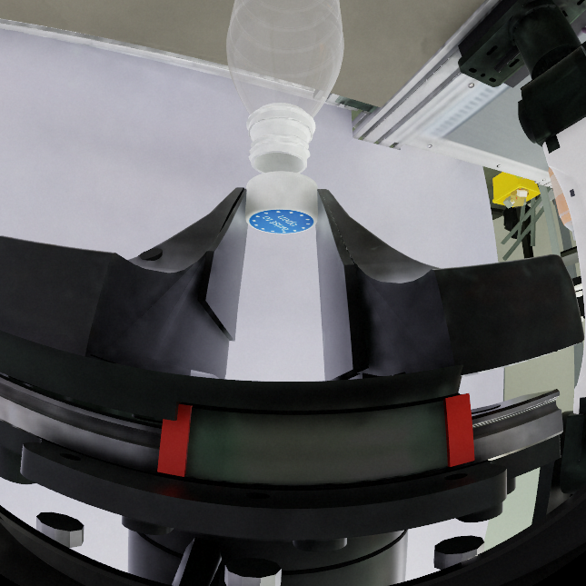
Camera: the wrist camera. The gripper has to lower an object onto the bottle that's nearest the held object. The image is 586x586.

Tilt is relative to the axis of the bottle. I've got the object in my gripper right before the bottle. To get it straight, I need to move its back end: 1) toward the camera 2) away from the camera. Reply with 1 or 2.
2
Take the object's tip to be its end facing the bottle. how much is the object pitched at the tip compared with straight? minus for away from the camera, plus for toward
-5°
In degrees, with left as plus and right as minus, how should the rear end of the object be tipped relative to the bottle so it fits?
+2°
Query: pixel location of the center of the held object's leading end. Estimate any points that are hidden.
(282,188)
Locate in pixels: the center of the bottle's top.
(278,165)
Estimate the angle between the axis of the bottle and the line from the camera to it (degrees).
64
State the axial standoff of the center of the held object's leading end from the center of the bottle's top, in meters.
0.0111
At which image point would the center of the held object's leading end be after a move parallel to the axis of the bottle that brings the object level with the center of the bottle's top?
(283,165)
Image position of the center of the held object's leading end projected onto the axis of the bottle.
(277,188)
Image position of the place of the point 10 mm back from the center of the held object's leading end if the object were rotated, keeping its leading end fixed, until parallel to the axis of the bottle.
(280,210)
